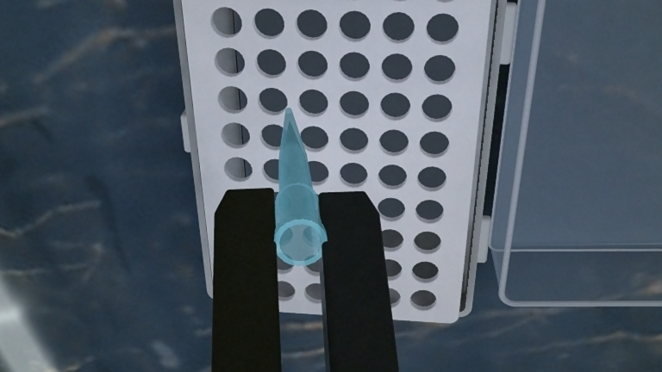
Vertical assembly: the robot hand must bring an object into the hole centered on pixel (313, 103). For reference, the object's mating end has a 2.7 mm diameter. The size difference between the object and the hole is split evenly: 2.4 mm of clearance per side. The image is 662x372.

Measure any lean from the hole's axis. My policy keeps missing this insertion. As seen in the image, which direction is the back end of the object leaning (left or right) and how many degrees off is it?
Right, 8.3 degrees
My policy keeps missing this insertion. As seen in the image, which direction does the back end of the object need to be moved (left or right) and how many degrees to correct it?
Left, 8.3 degrees
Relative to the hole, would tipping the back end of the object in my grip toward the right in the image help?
No
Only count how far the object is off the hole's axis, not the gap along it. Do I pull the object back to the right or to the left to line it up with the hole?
right
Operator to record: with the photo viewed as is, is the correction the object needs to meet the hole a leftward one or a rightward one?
Rightward
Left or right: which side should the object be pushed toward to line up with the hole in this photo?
right
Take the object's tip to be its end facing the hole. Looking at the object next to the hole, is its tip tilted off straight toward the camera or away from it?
Its tip is tilted off away from the camera.
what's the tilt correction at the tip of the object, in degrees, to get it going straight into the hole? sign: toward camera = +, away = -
+9.8°
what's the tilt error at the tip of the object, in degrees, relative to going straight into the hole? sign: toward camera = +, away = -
-9.8°
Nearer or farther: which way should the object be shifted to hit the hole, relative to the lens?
Nearer
